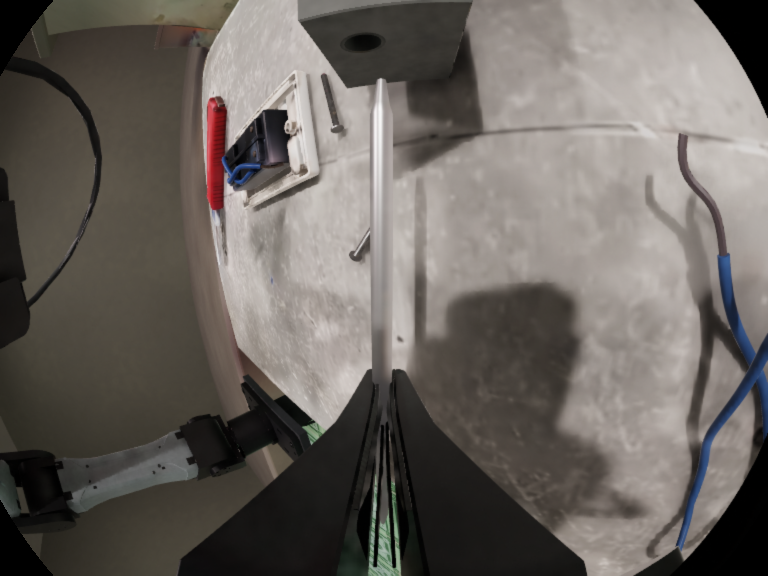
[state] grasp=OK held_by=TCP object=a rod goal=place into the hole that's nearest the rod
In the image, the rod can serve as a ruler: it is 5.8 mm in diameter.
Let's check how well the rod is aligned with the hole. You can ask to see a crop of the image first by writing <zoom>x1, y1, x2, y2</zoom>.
<zoom>290, 30, 480, 220</zoom>
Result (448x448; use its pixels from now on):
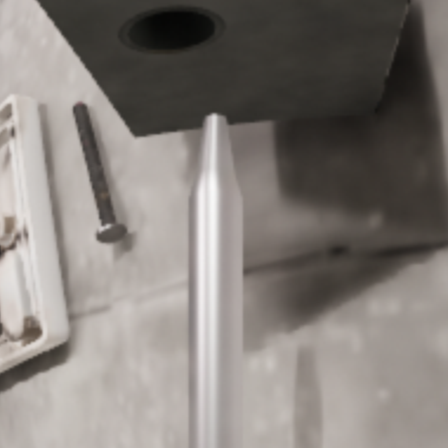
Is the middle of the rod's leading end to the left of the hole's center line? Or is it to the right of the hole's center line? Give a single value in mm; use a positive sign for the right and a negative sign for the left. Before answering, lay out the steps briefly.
Leading end at [215, 118], hole at [172, 31]
Gap along the axis ≈ 12.2 mm
Pushed straight in, it lands at [205, 28]
Its miss has a component of 33.2 px to the right
Scale that way ≈ 8.92 px/mm
Offset = 33.2 / 8.92 = 3.7 mm
Final answer: +3.7
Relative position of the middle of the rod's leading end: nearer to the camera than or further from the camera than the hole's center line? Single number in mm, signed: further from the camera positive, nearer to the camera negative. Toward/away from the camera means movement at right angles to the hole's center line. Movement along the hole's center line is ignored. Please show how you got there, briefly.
Leading end at [215, 118], hole at [172, 31]
Gap along the axis ≈ 12.2 mm
Pushed straight in, it lands at [205, 28]
Its miss has a component of 0.8 px further from the camera
Scale that way ≈ 3.92 px/mm
Offset = 0.8 / 3.92 = 0.2 mm
Final answer: +0.2
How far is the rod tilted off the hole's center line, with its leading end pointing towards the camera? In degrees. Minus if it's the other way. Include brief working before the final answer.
If it were straight, the rod would be seen about 68° from end-on
It's seen about 66° from end-on
Its tail end leans 68 - 66 = 2° nearer to the camera, so its leading end points further from the camera
Final answer: -2
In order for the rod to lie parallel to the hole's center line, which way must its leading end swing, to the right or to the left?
Left
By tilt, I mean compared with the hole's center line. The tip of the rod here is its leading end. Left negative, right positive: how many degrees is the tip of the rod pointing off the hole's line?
5°
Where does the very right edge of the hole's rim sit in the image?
[216, 27]
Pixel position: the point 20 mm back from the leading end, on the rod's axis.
[215, 286]
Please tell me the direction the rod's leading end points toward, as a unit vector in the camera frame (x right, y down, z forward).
[0.00, -0.97, -0.26]
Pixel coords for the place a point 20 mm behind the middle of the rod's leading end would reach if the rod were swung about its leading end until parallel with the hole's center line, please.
[233, 286]
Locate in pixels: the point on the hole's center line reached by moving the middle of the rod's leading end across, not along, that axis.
[181, 121]
